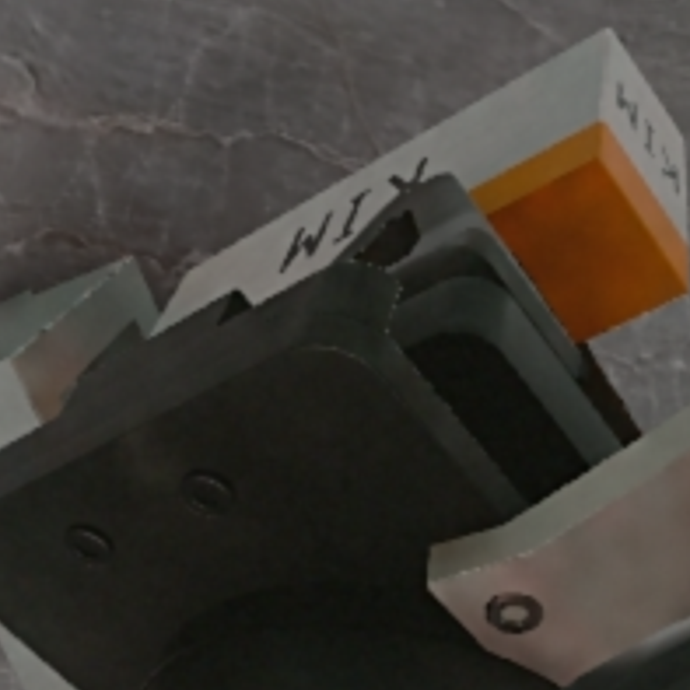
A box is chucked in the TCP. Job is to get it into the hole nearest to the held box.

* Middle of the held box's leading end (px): [188, 385]
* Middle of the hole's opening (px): [132, 420]
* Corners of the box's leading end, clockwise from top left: [186, 271], [263, 356], [191, 512], [99, 419]
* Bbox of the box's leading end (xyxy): [99, 271, 263, 512]
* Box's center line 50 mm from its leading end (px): [354, 300]
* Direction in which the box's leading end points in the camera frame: [-0.73, 0.39, 0.56]
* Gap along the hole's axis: 0.012 m
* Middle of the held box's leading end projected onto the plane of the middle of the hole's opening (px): [143, 401]
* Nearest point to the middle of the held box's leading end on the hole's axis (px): [178, 403]
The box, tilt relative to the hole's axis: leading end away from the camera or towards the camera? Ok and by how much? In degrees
Away, 21 degrees
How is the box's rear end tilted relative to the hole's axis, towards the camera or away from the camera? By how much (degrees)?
Towards, 21 degrees
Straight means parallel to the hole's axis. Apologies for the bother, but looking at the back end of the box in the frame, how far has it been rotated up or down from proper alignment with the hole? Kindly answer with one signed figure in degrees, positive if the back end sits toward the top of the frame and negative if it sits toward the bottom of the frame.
+5°
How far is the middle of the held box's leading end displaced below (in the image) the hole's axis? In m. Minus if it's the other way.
-0.003
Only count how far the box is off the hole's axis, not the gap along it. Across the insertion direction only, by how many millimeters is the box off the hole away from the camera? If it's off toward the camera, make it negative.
+11 mm
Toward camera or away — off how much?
11 mm away from the camera.
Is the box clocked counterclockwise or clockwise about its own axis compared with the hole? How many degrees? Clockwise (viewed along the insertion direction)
Counterclockwise, 15 degrees
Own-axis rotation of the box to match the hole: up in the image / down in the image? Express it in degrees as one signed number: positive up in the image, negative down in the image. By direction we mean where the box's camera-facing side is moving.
15
